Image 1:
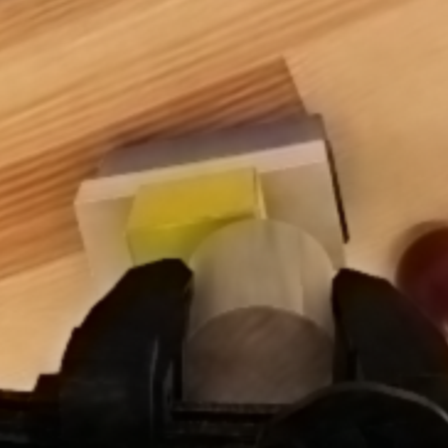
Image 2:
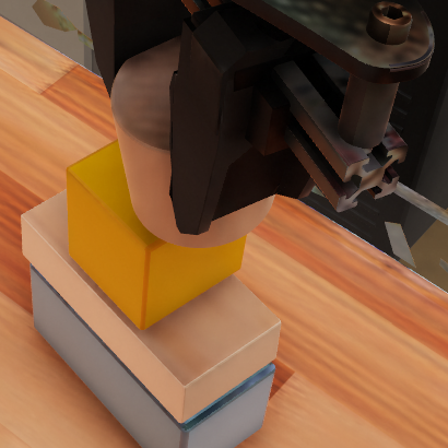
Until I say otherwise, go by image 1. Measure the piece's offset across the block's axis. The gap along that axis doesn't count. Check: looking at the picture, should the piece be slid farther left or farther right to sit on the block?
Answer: Farther left
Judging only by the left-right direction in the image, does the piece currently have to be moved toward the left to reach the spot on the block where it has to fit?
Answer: Yes
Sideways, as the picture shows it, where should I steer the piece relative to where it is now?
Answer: Further left
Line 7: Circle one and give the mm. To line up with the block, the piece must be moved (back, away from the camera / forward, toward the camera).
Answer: Back, away from the camera, 4.0 mm
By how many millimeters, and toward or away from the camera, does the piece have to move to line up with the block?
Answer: 4.0 mm away from the camera.
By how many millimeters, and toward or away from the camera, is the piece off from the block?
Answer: 4.0 mm toward the camera.
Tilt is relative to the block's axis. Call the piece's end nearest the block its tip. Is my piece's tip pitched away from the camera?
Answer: No.
